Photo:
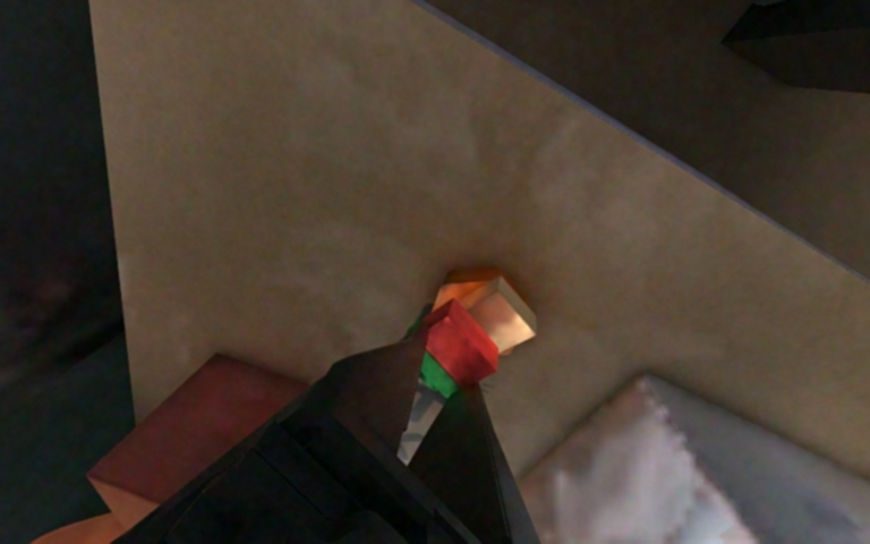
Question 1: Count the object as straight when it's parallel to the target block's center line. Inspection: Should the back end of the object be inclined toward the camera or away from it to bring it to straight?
The back end should be inclined 6° away from the camera.

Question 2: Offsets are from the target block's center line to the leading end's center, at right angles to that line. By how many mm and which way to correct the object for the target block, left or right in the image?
7 mm right

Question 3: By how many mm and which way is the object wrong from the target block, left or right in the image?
7 mm left

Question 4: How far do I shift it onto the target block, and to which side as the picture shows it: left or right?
7 mm to the right

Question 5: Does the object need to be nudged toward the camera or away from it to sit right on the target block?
Away from it
